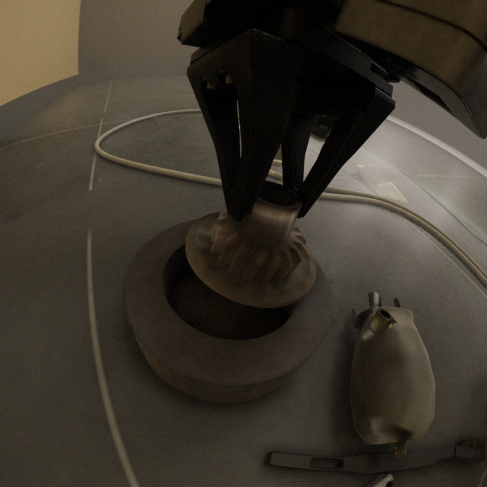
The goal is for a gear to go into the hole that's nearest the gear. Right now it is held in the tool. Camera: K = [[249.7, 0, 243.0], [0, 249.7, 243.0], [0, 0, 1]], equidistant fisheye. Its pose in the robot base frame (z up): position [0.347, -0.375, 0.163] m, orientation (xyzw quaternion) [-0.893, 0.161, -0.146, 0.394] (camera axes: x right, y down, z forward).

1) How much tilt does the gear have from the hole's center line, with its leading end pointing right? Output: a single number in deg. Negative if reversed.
-6
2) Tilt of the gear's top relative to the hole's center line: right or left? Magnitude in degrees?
6 degrees right
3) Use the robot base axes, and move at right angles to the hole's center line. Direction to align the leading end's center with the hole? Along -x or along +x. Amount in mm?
14.4 mm -x
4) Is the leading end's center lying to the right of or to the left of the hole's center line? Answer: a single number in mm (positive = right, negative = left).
+9.3
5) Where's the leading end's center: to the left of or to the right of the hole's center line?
Right
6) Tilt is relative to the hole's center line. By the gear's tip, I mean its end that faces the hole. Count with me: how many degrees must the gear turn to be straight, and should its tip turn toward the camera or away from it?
2 degrees, away from the camera.
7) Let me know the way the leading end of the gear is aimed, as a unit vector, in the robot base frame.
[-0.11, 0.02, -0.99]
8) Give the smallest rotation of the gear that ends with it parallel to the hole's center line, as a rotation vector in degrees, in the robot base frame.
[-1, -6, 0]
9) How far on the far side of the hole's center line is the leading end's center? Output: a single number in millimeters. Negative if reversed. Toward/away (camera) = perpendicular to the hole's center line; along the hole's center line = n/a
+12.3
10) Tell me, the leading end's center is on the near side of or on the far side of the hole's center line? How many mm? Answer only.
12.3 mm to the far side
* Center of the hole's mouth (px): (231, 278)
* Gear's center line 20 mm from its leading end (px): (259, 230)
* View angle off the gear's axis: 50 degrees
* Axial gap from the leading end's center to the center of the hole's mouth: 9.9 mm
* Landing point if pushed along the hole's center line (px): (248, 267)
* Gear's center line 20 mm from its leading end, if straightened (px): (256, 230)
